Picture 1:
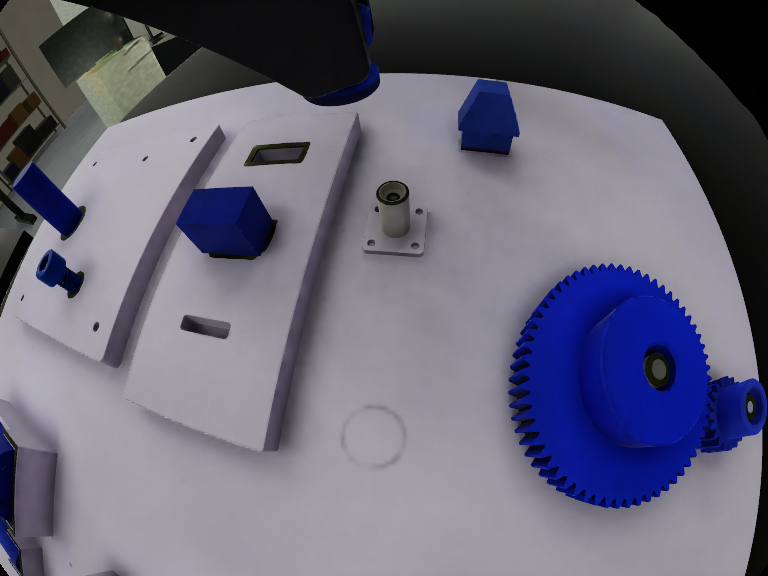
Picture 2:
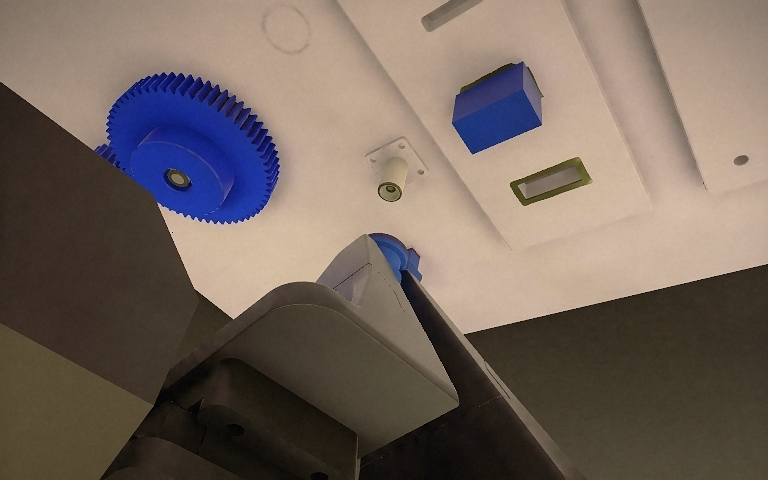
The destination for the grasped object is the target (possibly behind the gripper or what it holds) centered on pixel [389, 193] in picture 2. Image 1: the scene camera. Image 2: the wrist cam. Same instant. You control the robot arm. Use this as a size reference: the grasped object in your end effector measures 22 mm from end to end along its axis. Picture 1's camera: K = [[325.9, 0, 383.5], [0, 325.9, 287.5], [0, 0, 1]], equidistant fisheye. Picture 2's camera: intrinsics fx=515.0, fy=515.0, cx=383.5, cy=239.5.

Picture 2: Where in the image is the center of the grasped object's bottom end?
[383, 249]
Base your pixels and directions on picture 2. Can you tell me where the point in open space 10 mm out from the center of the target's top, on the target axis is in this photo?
[384, 212]
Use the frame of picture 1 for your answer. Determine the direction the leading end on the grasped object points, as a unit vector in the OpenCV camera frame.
[0.08, 0.43, 0.90]
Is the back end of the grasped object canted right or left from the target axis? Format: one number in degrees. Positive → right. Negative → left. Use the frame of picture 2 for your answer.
-1
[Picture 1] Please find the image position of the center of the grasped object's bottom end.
[341, 87]
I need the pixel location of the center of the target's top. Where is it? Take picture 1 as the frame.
[392, 191]
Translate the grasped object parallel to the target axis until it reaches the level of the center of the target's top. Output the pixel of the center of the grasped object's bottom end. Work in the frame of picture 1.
[364, 198]
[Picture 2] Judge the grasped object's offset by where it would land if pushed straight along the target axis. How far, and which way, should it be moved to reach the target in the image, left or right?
2.6 mm left
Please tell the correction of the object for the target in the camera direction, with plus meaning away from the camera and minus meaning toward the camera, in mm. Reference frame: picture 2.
+6.9 mm
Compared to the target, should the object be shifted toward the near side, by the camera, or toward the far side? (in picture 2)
Toward the far side, 6.9 mm.
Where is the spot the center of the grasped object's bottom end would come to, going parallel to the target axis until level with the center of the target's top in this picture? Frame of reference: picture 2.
[401, 179]
